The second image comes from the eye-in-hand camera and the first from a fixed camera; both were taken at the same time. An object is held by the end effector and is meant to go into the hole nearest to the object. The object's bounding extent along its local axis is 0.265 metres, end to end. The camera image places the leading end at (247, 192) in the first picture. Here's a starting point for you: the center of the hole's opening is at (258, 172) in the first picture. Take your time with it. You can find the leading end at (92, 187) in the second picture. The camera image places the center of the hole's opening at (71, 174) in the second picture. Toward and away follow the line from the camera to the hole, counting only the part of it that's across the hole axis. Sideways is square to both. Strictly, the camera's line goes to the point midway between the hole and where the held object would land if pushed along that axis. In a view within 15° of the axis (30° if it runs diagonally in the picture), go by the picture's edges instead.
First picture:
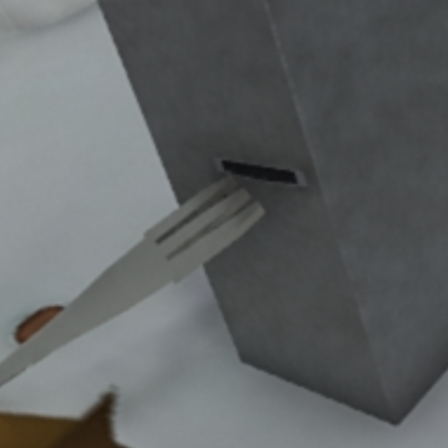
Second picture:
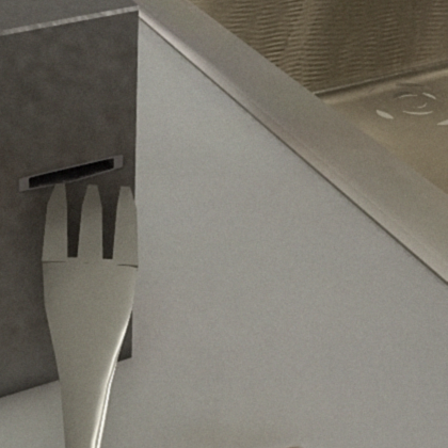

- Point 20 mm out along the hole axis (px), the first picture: (170, 242)
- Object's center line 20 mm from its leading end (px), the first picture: (141, 268)
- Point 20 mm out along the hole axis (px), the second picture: (118, 238)
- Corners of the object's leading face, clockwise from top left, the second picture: (53, 183), (131, 186), (131, 192), (53, 188)
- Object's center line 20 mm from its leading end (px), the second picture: (89, 280)
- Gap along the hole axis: 5 mm
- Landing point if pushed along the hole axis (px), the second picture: (82, 173)
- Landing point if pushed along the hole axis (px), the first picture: (267, 176)

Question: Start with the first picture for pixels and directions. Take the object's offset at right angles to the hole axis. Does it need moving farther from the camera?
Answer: Yes.

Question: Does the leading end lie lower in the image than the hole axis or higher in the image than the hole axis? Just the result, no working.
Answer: Lower

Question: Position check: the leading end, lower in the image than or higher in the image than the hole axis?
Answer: Lower

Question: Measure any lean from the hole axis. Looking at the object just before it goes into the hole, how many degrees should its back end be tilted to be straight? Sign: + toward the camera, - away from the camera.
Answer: +27°
